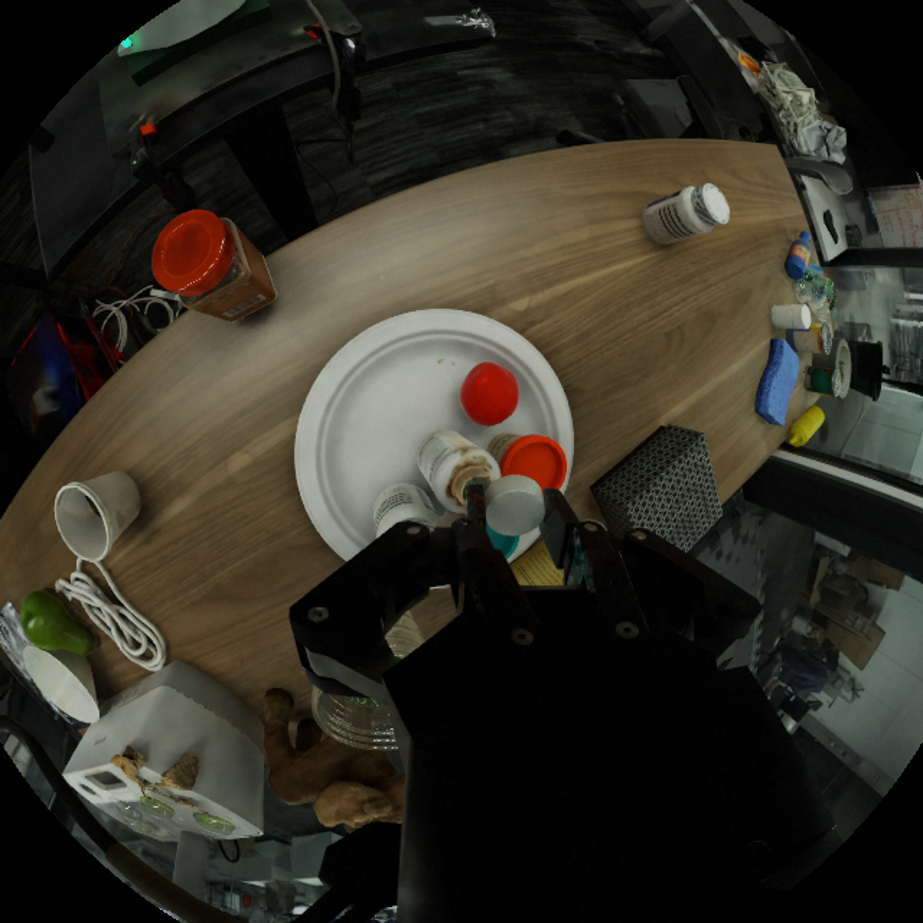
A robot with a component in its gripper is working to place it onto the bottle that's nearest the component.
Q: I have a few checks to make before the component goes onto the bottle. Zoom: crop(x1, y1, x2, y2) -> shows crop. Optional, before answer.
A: crop(460, 420, 610, 570)
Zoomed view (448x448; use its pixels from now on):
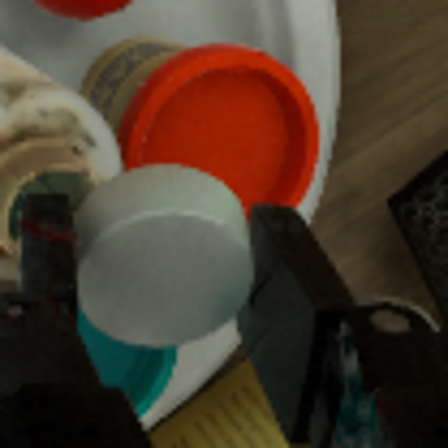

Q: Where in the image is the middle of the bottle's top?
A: (58, 220)

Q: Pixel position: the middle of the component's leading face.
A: (158, 235)

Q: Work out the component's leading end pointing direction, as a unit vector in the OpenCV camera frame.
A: [0.02, -0.54, 0.84]

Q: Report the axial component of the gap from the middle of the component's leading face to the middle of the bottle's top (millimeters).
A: 37.1 mm

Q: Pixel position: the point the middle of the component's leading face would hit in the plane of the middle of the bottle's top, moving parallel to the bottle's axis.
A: (81, 168)

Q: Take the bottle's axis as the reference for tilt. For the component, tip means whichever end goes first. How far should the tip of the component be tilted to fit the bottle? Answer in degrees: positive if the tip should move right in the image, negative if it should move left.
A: -15°

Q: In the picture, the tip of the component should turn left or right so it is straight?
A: left

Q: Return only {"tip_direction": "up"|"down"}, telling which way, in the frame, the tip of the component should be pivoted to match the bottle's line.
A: {"tip_direction": "down"}

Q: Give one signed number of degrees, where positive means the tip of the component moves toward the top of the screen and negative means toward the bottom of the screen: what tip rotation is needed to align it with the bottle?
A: -18

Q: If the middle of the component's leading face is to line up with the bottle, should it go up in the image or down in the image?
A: down

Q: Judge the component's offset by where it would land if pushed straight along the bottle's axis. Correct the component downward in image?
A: Yes

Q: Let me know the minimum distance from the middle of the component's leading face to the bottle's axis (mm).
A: 10.5 mm
